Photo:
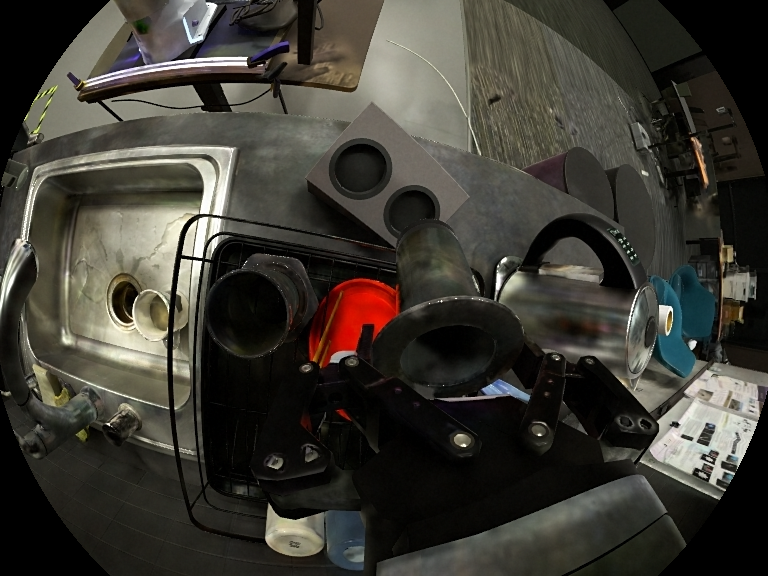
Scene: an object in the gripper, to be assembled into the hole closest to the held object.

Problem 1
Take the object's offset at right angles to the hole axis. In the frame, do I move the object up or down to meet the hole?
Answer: up
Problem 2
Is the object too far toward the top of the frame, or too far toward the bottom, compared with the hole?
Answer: Too far toward the bottom
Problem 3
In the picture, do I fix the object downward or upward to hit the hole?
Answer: Fix it upward in the picture.
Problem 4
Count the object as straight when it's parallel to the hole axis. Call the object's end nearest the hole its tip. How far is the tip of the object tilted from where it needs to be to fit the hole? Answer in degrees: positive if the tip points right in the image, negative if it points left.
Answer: +11°
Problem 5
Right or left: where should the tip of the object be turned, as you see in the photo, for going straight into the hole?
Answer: left
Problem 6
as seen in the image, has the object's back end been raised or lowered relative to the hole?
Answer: it's been lowered.
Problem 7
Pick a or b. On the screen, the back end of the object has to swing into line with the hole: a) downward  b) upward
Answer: b
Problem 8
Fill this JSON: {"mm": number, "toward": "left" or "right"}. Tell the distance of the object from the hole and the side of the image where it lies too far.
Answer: {"mm": 9.1, "toward": "left"}
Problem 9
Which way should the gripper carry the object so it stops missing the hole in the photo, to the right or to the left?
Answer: It should carry it to the right.
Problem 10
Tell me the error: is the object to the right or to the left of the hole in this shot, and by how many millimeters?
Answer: To the left, 9.1 millimeters
